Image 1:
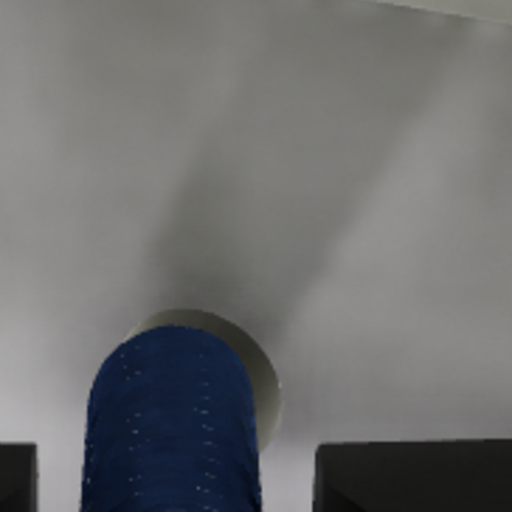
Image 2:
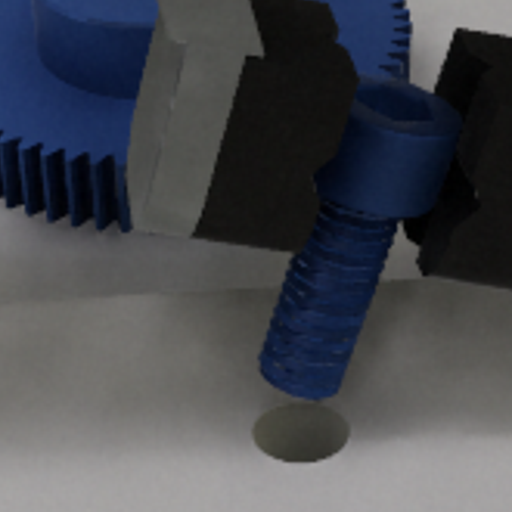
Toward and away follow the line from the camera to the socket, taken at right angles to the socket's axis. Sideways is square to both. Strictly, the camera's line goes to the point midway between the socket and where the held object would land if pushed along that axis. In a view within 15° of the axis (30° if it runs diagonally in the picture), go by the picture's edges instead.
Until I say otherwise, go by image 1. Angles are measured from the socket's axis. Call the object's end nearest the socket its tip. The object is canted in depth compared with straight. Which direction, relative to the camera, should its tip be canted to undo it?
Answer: Toward the camera
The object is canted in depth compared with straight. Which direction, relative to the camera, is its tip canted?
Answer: Away from the camera
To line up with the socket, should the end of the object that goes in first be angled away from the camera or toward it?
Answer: toward
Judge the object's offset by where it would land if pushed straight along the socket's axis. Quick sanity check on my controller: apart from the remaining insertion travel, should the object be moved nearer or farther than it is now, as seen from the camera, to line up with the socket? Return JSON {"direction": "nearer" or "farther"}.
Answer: {"direction": "farther"}
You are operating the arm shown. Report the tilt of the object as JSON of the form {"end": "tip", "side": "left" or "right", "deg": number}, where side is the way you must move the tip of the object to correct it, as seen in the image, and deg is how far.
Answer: {"end": "tip", "side": "right", "deg": 13}
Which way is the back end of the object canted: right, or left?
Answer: It's canted right.
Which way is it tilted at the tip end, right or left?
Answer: left
